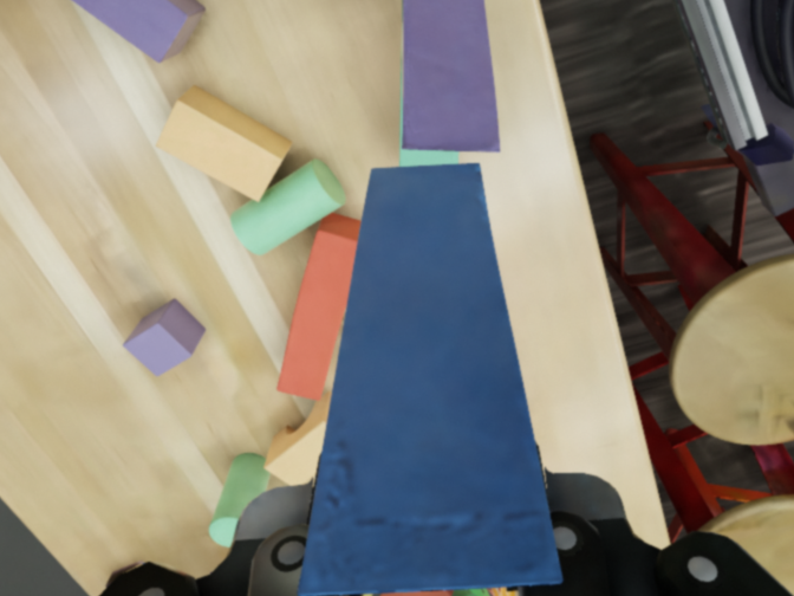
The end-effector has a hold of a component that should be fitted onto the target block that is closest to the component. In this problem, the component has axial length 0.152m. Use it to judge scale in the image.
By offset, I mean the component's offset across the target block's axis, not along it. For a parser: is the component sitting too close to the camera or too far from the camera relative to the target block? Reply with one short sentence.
It is too close to the camera.

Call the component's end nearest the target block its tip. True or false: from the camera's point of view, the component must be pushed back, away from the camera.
True

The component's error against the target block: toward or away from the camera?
Toward

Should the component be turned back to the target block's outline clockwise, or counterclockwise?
clockwise

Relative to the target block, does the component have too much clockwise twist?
No.

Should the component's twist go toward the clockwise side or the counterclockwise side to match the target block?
clockwise
